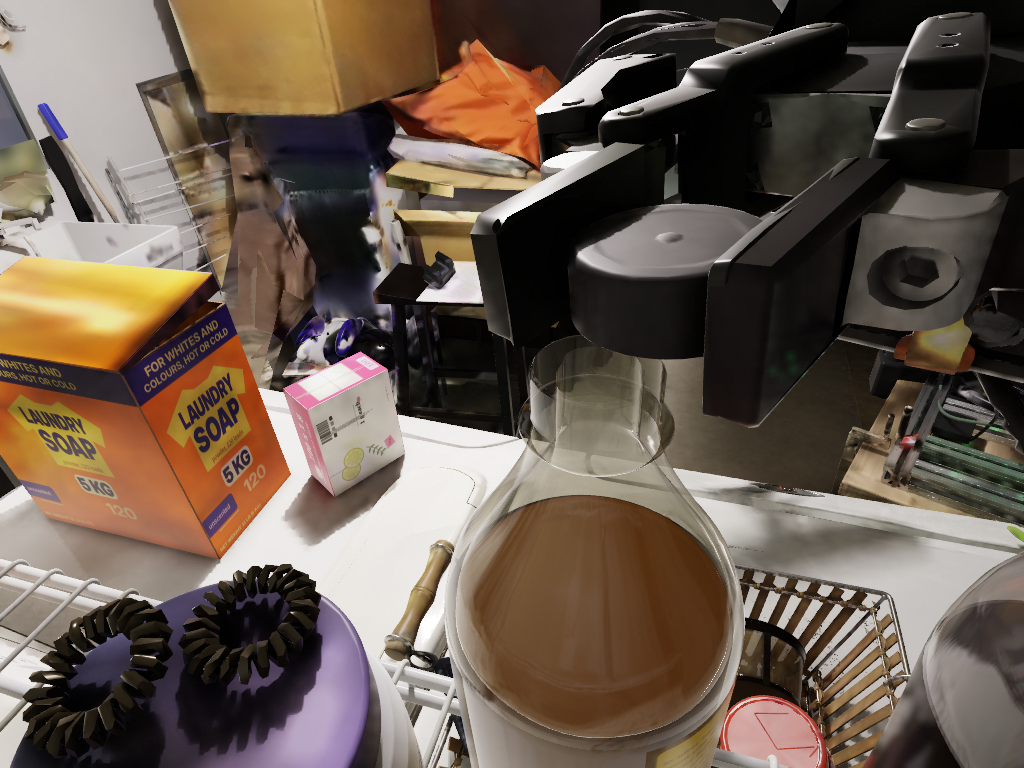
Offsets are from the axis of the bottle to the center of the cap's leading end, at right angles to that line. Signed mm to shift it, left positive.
11.2 mm
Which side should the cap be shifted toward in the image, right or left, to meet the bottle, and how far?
Left, 11.2 mm
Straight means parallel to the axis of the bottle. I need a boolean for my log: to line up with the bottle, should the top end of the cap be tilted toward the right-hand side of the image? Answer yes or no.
yes
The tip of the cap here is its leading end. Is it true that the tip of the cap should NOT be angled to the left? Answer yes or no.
no
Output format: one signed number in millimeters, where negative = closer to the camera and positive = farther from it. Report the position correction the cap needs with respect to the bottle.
4.4
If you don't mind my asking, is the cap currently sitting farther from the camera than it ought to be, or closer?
closer
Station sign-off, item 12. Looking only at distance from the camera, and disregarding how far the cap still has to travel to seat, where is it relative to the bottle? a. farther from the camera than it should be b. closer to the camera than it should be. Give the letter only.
b
